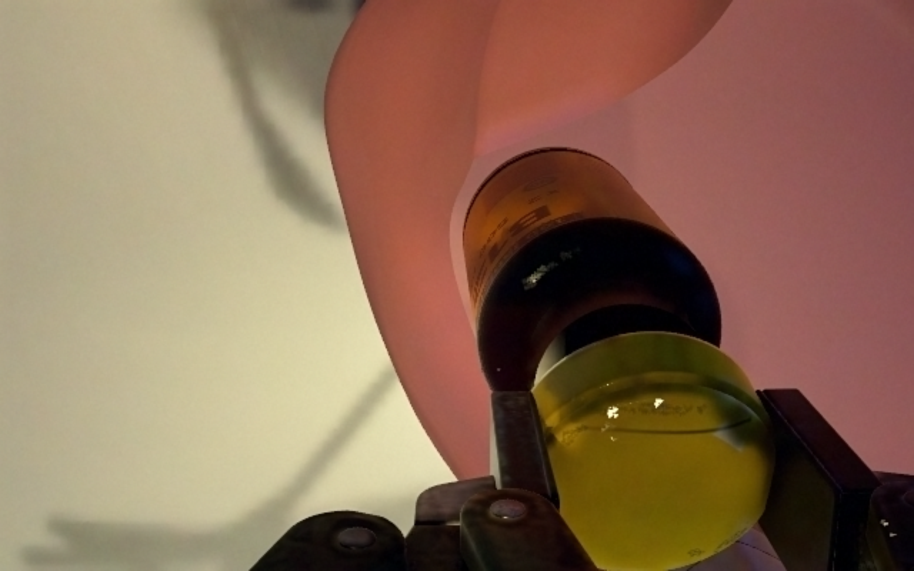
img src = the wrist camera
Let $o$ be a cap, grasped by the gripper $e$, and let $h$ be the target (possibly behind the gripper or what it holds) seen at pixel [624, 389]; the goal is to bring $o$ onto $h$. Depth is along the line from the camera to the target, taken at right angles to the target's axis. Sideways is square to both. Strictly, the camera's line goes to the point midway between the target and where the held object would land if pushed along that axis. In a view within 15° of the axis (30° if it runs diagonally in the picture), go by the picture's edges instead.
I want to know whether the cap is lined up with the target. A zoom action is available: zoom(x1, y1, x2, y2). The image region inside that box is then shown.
zoom(450, 171, 850, 571)
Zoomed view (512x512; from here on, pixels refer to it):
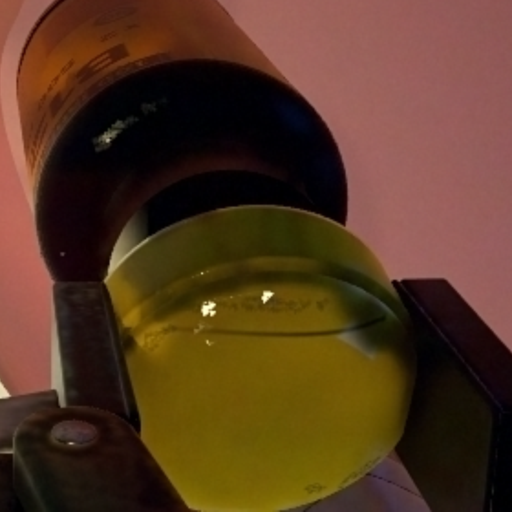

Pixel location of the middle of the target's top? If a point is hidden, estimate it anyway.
[223, 279]

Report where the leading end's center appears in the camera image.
[239, 328]

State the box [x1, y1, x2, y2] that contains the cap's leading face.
[86, 205, 393, 437]

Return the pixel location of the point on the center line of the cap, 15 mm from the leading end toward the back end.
[262, 412]

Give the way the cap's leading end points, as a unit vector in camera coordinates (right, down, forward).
[-0.04, -0.55, 0.83]

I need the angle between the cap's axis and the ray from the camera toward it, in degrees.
43°

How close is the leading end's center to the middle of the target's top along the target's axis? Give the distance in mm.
9 mm

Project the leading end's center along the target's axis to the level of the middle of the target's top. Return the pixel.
[225, 299]

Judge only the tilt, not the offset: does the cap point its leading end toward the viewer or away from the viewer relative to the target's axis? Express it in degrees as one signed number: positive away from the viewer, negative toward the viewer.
-14

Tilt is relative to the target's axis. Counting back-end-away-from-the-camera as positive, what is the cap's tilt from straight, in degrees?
14 degrees

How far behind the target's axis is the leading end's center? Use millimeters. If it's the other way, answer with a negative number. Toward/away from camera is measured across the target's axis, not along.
+3

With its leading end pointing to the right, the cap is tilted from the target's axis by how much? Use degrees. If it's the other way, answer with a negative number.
+6

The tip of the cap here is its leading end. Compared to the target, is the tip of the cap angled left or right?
Right.
